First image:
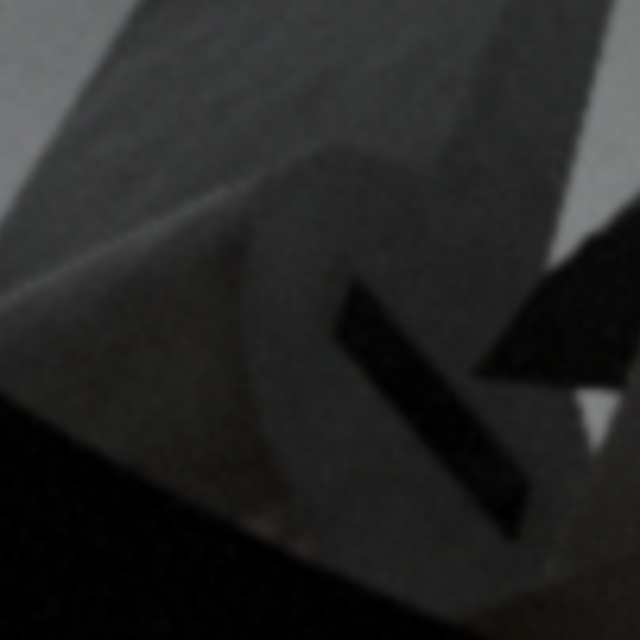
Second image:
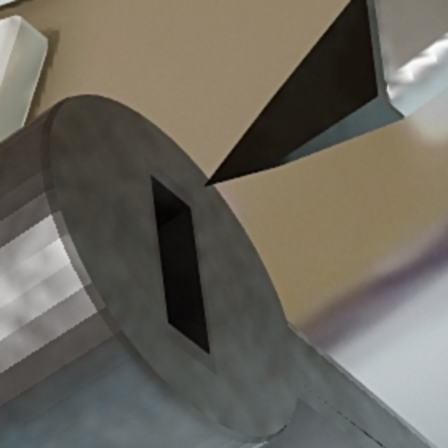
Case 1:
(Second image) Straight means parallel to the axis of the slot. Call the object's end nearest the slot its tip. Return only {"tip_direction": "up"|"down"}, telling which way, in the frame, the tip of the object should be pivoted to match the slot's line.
{"tip_direction": "up"}
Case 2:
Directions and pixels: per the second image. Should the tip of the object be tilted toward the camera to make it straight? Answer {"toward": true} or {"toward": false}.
{"toward": true}
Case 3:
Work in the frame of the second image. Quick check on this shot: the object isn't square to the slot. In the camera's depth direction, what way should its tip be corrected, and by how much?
Toward the camera, 4°
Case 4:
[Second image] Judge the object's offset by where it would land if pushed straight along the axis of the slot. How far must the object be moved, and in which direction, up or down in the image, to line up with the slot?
3.6 mm down
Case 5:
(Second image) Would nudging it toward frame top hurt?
Yes
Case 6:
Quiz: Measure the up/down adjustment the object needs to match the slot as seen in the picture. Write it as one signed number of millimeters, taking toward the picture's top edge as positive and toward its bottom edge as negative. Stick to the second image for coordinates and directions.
-3.6 mm
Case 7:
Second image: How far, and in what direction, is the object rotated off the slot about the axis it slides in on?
6 degrees clockwise
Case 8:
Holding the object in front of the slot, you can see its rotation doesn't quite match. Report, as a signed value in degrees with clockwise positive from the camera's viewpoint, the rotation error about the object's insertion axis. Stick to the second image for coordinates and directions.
+6 degrees
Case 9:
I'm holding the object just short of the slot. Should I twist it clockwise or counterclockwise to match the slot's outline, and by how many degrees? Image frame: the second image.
Counterclockwise, 6 degrees.
